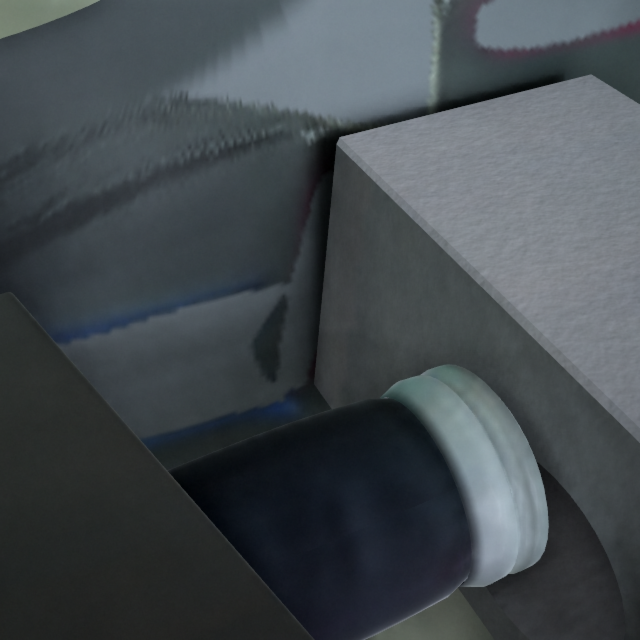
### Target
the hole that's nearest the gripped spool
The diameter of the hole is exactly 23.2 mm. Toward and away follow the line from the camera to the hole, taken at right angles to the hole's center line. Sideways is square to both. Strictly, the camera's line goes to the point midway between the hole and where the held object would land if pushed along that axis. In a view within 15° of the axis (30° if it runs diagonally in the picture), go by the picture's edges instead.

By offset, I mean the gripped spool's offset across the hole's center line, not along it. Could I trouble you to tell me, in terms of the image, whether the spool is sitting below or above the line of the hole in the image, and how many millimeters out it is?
Above, 9 mm
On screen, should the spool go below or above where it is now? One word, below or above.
below
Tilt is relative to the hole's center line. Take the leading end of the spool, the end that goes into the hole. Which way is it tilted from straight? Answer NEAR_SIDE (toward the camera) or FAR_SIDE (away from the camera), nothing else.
NEAR_SIDE
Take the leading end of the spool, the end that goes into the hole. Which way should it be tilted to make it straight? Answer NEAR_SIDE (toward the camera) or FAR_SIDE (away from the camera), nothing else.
FAR_SIDE
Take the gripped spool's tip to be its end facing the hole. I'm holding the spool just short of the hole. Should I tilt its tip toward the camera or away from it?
Away from the camera.
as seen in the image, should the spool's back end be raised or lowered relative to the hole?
it should be lowered.
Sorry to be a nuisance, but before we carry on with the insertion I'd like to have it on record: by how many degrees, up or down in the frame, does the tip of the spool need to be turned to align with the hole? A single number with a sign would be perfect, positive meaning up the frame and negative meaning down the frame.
+4°
